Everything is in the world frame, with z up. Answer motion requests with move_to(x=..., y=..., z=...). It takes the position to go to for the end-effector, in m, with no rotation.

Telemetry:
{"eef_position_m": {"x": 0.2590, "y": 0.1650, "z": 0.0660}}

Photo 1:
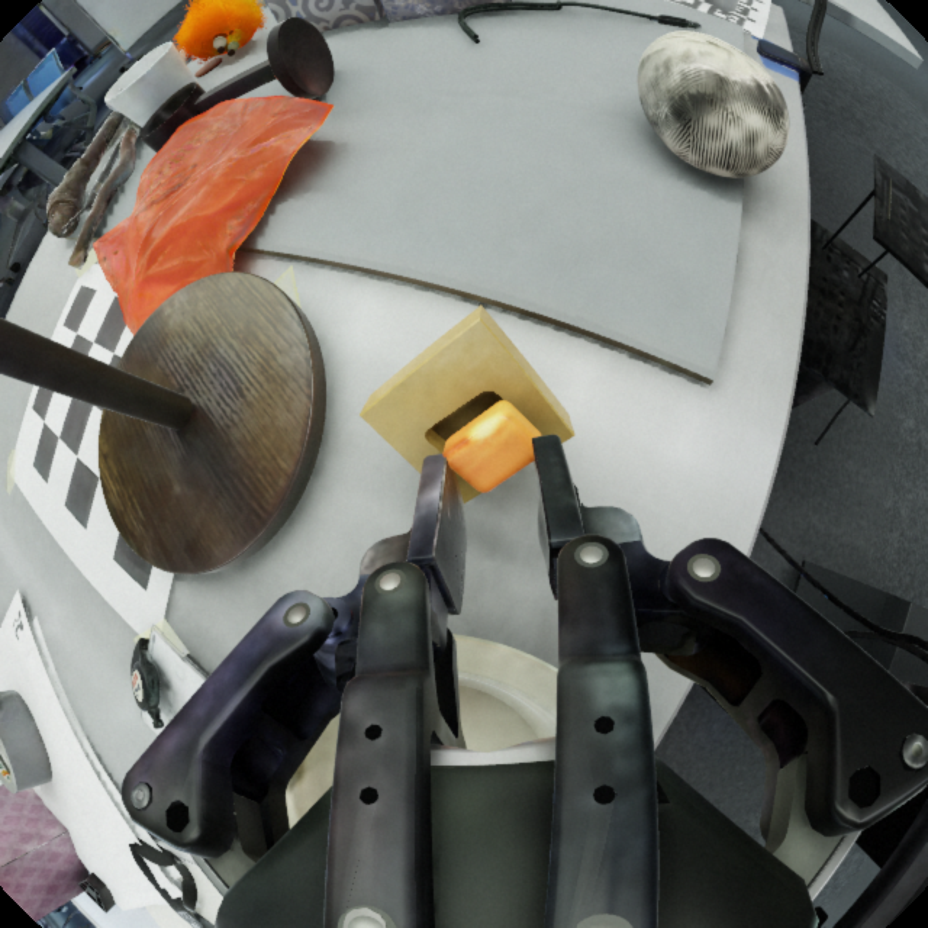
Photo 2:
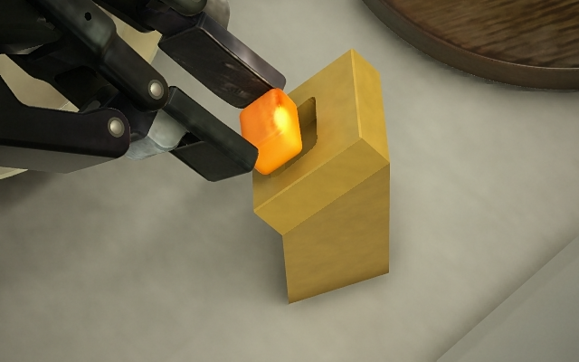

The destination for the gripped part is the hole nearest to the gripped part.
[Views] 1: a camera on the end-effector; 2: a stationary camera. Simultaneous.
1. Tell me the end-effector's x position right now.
0.2590
